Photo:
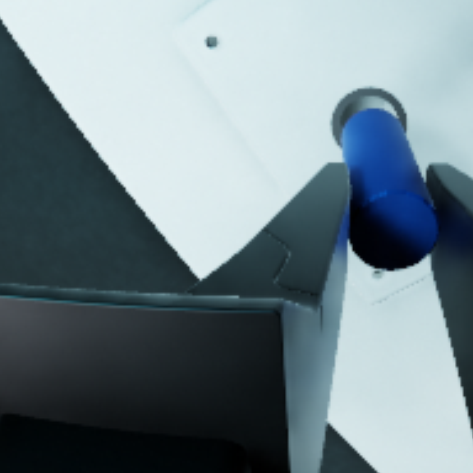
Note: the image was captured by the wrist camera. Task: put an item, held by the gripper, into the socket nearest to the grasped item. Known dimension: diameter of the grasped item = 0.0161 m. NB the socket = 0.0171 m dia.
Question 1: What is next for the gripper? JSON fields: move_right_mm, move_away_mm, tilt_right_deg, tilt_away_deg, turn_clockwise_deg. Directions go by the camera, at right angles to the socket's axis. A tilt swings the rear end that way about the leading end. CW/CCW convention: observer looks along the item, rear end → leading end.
{"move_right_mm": -0.2, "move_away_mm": 2.7, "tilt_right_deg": 0, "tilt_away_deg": -2, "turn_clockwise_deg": 0}
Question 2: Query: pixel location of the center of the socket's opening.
(369, 124)
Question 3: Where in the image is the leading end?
(373, 138)
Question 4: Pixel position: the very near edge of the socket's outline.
(362, 96)
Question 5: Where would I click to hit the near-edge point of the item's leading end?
(366, 108)
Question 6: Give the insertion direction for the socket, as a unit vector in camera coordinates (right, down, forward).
[0.05, -0.38, 0.92]
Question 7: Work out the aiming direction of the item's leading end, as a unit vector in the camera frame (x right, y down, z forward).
[0.04, -0.41, 0.91]
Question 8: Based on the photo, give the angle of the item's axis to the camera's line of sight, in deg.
20°
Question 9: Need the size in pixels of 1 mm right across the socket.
3.4
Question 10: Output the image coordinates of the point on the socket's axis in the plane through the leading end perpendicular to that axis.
(374, 147)
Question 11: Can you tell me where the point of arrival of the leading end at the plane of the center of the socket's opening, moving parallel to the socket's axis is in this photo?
(368, 115)
